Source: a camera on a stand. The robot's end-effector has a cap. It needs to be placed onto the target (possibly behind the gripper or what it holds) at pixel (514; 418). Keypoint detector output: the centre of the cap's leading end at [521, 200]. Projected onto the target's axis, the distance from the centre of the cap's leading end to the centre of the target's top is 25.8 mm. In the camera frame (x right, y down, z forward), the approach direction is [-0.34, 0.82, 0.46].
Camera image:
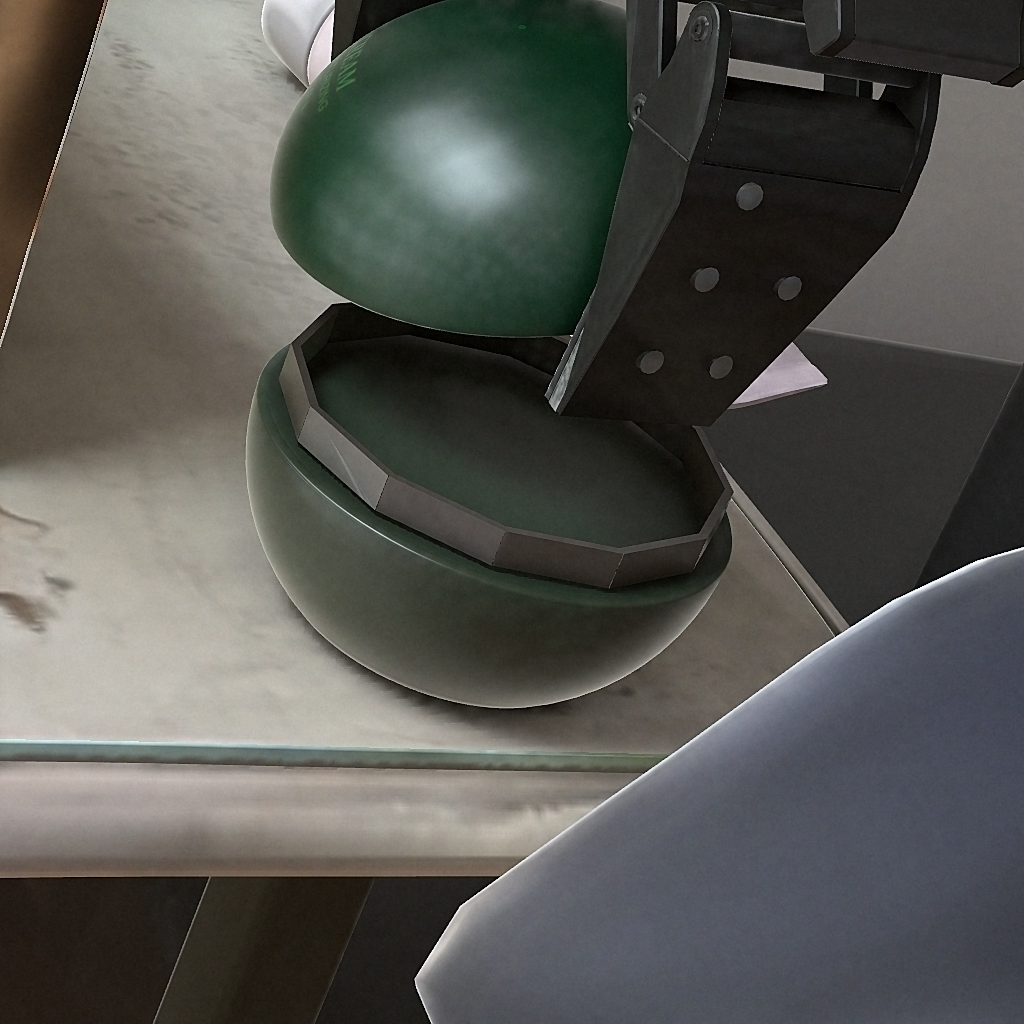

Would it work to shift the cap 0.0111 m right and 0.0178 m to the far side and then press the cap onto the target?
No. That move goes the wrong way. Tilt the cap's top 18° right and 12° to the far side, pivoting on its leading end. Move the cap 0.0111 m right and 0.0178 m to the near side. Then guide it straight on.
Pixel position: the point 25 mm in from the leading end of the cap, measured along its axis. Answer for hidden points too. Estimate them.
[522, 53]
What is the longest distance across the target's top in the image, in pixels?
462 px
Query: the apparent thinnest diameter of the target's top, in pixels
199 px
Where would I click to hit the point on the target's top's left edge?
[297, 332]
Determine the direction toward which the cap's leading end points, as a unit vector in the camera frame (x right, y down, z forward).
[0.00, 0.79, 0.61]
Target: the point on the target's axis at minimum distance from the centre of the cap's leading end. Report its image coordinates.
[574, 270]
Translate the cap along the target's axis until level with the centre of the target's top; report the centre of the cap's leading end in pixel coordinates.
[465, 345]
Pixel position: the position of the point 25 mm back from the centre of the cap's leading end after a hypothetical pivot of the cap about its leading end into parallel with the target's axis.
[579, 52]
